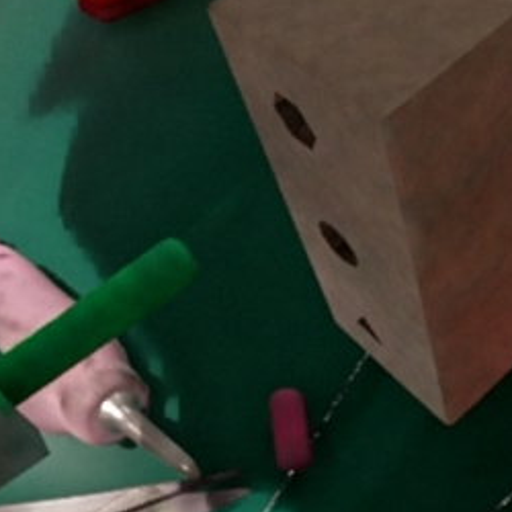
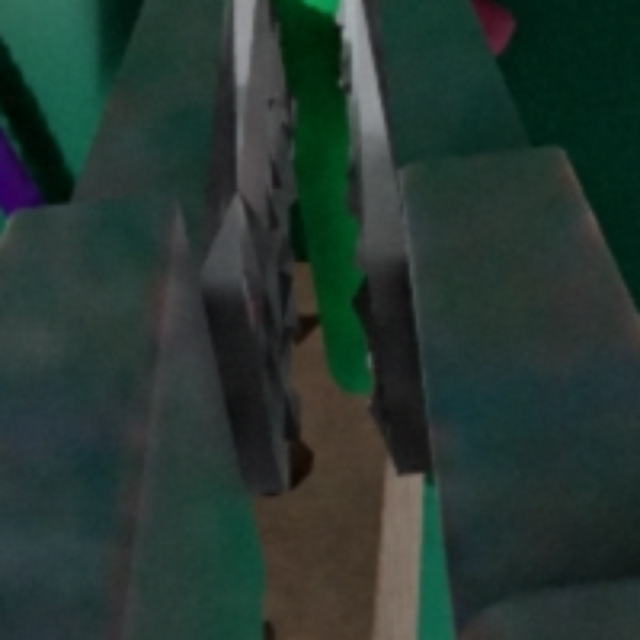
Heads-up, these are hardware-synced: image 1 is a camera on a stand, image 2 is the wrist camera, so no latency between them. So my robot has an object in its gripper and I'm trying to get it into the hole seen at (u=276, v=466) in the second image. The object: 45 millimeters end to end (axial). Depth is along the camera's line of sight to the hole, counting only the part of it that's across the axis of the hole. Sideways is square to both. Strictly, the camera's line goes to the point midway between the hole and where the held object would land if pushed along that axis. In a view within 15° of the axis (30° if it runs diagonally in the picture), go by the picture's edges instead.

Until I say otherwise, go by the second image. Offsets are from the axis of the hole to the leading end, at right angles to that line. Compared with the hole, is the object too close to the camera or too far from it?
Too close

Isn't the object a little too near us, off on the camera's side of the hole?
Yes

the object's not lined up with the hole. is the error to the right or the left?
to the right
